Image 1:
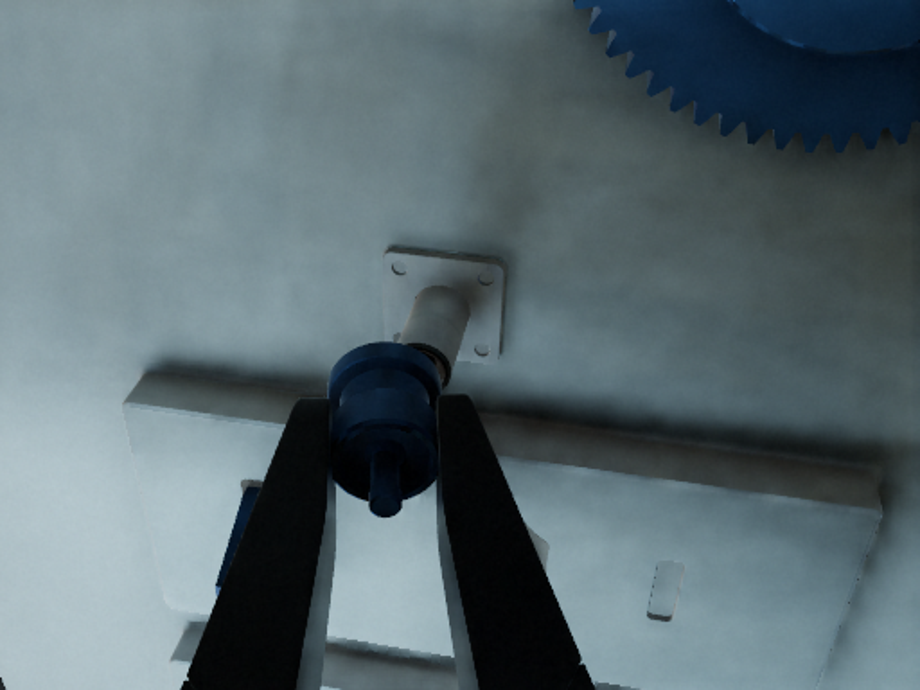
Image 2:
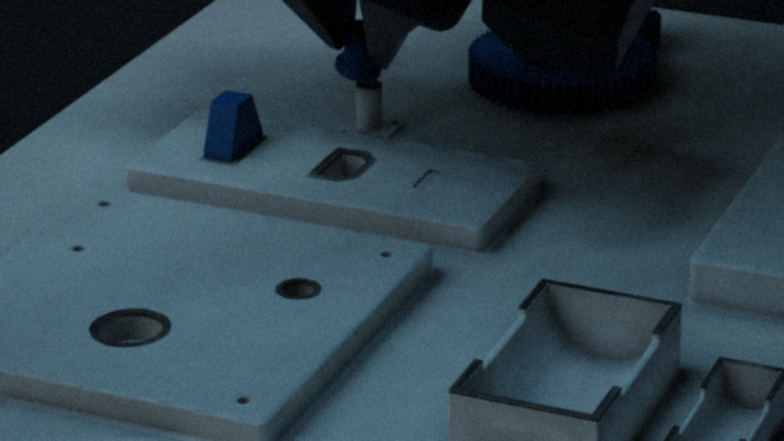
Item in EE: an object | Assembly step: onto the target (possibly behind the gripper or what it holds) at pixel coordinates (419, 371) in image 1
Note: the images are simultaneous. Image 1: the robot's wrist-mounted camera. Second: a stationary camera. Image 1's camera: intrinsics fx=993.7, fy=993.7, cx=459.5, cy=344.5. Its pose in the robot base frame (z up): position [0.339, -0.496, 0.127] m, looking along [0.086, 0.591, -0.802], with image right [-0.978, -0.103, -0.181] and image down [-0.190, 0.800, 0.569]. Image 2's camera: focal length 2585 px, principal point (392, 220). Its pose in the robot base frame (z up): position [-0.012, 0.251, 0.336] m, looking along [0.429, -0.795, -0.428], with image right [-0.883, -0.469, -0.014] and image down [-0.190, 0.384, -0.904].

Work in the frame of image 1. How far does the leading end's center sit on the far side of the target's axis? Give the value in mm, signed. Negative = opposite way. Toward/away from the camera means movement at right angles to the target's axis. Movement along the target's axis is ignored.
+1
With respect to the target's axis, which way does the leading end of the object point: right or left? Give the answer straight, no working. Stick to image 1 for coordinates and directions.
left
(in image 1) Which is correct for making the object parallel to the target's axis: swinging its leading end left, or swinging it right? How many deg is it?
14° right
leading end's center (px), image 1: (384, 385)
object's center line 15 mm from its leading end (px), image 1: (385, 463)
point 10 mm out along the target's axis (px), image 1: (402, 418)
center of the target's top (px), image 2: (368, 83)
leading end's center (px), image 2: (357, 71)
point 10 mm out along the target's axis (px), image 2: (368, 54)
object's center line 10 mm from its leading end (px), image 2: (363, 43)
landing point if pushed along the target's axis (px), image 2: (357, 82)
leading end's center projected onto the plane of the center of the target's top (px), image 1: (391, 368)
